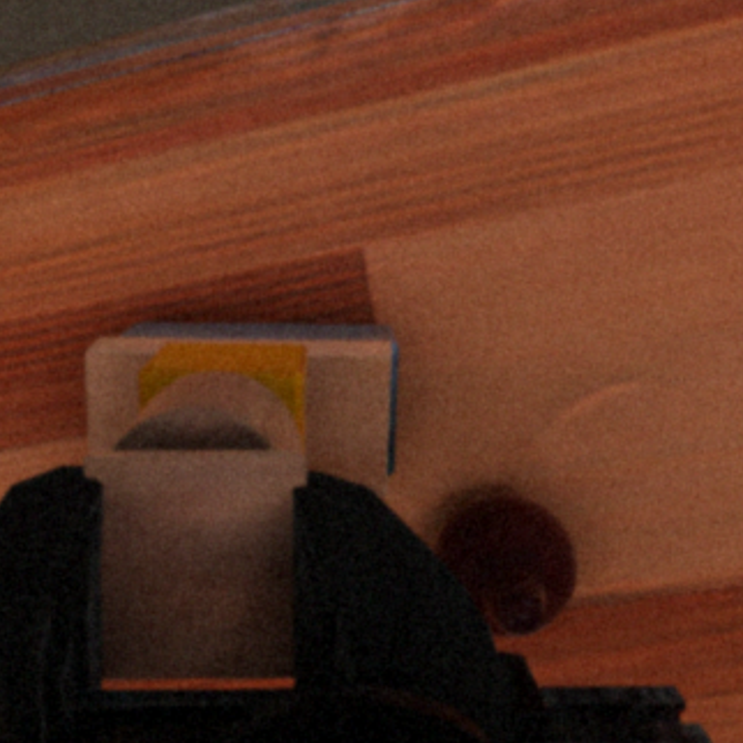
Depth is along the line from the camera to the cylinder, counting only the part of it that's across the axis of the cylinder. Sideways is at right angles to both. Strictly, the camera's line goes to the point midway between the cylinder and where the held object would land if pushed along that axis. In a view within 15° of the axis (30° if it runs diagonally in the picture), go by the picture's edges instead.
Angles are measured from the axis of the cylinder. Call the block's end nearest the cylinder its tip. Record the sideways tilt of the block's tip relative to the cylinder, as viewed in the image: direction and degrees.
Left, 4°
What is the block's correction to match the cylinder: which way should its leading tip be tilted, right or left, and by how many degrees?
Right, 4 degrees
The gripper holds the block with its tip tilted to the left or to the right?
The tip is tilted to the left.
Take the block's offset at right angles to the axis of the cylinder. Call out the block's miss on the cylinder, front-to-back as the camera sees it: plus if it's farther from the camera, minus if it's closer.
+4.7 mm
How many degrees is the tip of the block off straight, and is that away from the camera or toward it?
14°, away from the camera
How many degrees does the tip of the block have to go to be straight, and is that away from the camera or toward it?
14°, toward the camera
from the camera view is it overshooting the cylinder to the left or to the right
to the right
